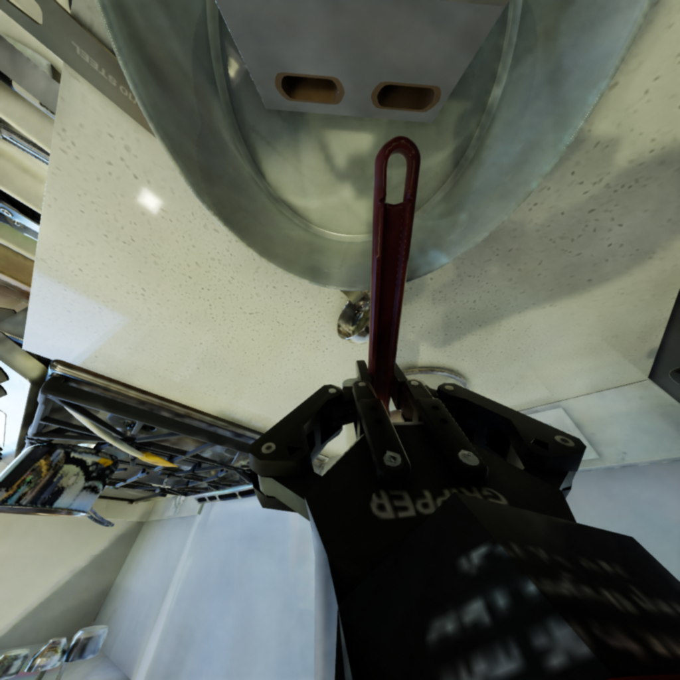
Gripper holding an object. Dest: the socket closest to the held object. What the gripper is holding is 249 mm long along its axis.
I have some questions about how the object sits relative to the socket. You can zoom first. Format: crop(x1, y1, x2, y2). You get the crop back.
crop(230, 0, 530, 300)
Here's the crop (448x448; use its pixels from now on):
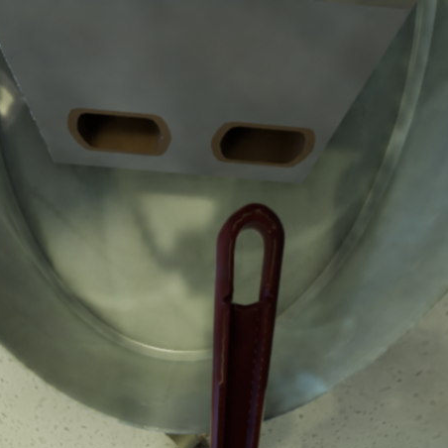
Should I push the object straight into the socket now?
Not yet. Tilt the object's tail end 4 degrees left and 9 degrees towards the camera, pivoting on its leading end. Then slide it straight in.
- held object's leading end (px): (253, 203)
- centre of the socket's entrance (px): (261, 146)
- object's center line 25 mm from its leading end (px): (244, 307)
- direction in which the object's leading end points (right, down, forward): [-0.03, -0.89, -0.46]
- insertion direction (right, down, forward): [0.07, -0.94, -0.33]
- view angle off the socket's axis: 60 degrees
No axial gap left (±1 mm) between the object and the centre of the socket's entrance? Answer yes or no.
no
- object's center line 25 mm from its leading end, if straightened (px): (240, 305)
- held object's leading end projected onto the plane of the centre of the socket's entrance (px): (260, 146)
